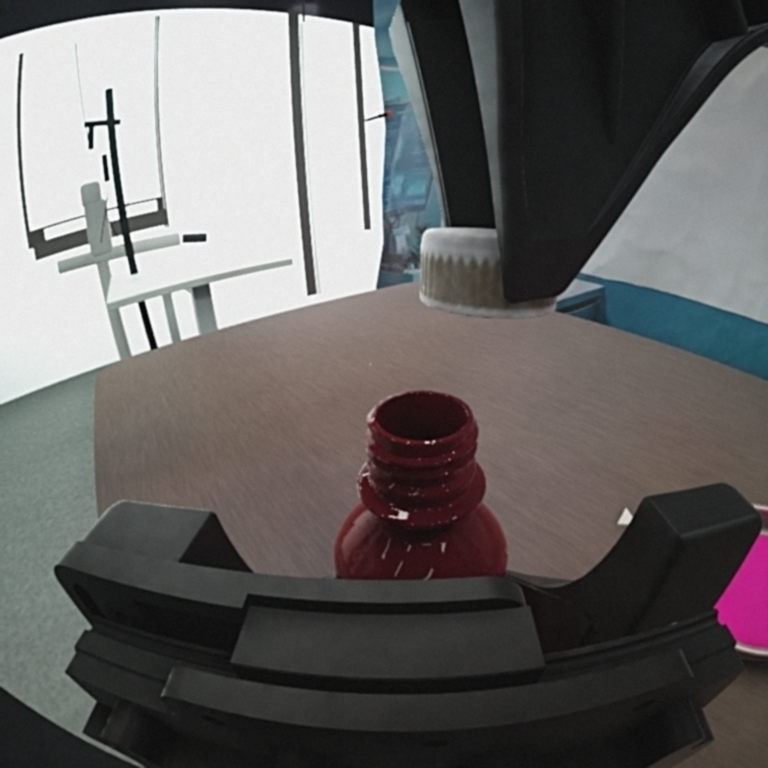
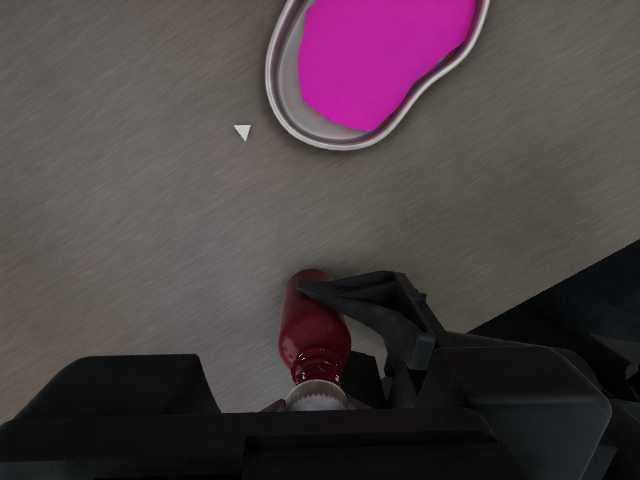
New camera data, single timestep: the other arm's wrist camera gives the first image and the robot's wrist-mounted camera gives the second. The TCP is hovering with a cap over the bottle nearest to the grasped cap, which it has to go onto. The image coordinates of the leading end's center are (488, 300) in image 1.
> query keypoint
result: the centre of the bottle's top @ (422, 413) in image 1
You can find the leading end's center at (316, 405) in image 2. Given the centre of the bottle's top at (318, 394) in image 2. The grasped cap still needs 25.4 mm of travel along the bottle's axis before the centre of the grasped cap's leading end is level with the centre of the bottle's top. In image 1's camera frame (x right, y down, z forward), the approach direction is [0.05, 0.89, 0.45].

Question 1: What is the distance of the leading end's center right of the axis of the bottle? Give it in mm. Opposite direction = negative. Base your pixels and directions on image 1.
14.4

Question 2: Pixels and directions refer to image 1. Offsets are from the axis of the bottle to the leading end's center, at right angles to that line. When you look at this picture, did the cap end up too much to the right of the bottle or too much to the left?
right

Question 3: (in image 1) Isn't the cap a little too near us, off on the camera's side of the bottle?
No

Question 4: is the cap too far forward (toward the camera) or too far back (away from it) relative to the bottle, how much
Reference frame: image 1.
too far back, 7.1 mm

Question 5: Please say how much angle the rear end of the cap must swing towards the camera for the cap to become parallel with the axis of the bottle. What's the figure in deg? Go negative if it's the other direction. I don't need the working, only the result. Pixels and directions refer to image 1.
1
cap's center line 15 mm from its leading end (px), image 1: (491, 232)
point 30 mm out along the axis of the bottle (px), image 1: (420, 285)
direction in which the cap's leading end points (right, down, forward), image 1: [0.02, 0.90, 0.43]
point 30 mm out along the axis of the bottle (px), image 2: (322, 439)
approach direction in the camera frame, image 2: [-0.06, -0.26, 0.96]
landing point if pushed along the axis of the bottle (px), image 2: (314, 370)
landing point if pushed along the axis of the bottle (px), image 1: (482, 401)

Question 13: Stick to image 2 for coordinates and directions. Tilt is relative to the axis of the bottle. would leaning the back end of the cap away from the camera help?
yes
